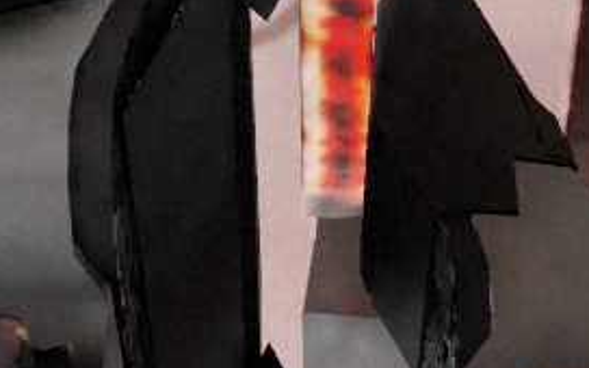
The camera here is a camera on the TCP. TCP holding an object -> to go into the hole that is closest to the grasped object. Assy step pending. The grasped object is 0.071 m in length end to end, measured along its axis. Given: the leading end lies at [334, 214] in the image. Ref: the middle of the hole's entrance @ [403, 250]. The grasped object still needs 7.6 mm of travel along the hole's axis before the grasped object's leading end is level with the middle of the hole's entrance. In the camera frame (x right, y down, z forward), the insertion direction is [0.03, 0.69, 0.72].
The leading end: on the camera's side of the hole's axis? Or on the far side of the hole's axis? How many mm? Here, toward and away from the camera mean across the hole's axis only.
2 mm to the camera's side
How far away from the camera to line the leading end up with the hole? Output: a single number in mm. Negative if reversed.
2
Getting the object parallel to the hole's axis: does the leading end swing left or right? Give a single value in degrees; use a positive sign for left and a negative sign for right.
0
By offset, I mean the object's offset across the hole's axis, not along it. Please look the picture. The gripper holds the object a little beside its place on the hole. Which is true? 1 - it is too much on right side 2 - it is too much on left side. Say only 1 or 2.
2
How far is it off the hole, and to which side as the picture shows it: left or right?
7 mm to the left
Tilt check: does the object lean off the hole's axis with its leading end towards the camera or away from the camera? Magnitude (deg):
1° towards
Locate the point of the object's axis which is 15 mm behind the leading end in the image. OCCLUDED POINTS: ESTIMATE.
[335, 108]
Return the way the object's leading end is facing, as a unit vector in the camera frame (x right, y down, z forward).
[0.02, 0.70, 0.71]
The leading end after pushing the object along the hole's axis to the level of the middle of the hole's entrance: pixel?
[334, 261]
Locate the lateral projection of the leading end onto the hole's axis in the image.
[406, 203]
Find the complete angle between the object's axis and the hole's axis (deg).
1
